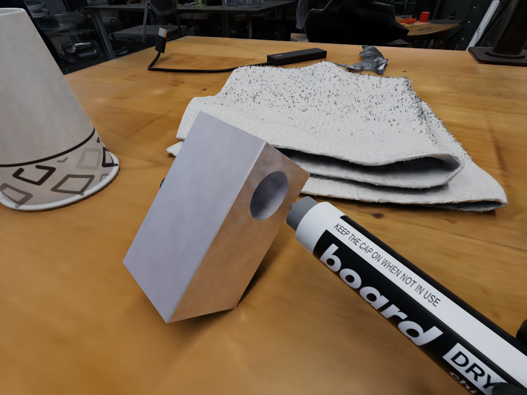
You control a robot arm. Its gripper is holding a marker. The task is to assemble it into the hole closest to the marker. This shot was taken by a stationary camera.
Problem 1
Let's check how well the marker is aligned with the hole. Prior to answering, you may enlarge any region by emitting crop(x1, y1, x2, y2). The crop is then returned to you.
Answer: crop(220, 135, 480, 395)
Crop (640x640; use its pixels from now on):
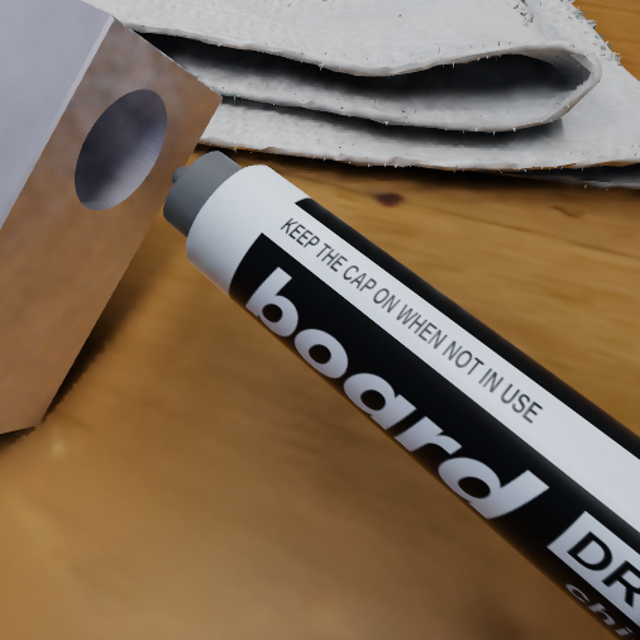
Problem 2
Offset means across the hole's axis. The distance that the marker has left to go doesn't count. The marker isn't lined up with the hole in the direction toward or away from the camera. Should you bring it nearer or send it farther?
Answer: Nearer
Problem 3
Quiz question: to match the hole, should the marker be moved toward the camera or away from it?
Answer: Toward it
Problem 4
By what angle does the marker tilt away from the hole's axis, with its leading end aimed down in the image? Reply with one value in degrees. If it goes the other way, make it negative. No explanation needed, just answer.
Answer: -7
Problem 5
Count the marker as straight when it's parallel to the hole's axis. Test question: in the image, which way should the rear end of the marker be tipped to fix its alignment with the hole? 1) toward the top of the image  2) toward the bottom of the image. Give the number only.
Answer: 1
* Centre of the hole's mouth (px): (123,151)
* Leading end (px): (175,171)
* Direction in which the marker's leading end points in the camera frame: [-0.65, -0.55, 0.53]
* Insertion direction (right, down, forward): [-0.71, -0.45, 0.55]
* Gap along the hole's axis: 2.6 mm
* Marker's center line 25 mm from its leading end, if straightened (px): (316,257)
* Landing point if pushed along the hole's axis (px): (163,164)
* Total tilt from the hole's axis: 7°
